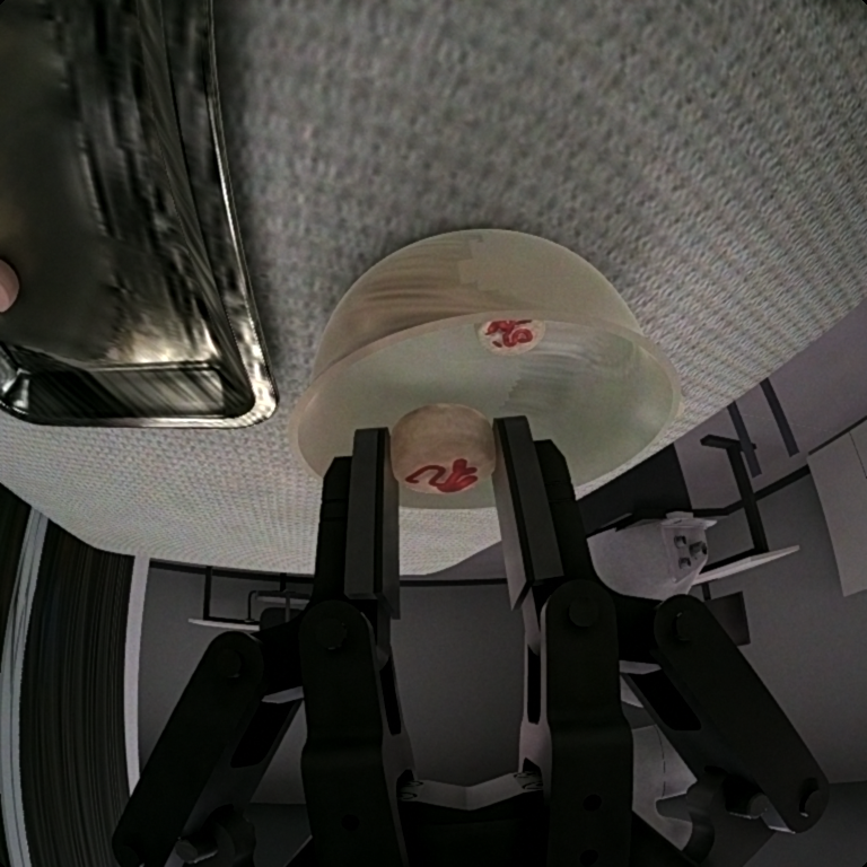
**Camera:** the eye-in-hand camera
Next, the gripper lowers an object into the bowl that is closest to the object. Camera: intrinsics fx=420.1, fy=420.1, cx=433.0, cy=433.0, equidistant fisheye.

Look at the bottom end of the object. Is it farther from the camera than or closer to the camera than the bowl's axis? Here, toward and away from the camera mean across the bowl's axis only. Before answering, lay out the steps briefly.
Leading end at (441, 432), bowl at (489, 450)
Gap along the axis ≈ 7.7 mm
Pushed straight in, it lands at (439, 405)
Its miss has a component of 50.3 px closer to the camera
Scale that way ≈ 1.7 px/mm
Offset = 50.3 / 1.7 = 29.6 mm
Answer: Closer

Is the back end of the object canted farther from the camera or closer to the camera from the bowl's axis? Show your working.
Leading end at (441, 432)
10 mm back along its center line: (444, 468)
If it were straight, that would be at (444, 471)
The difference has a component of 2.2 px closer to the camera
At about 1.76 px/mm, that's 2.2 / 1.76 = 1.2 mm
Its back end leans asin(1.2 / 10) = 7° that way, so its leading end points farther from the camera
Answer: Closer

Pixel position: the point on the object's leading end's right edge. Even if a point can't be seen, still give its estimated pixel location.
(491, 426)

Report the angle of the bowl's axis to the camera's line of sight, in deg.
65°

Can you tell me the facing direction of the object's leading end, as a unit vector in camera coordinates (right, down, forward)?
[-0.05, -0.81, 0.58]
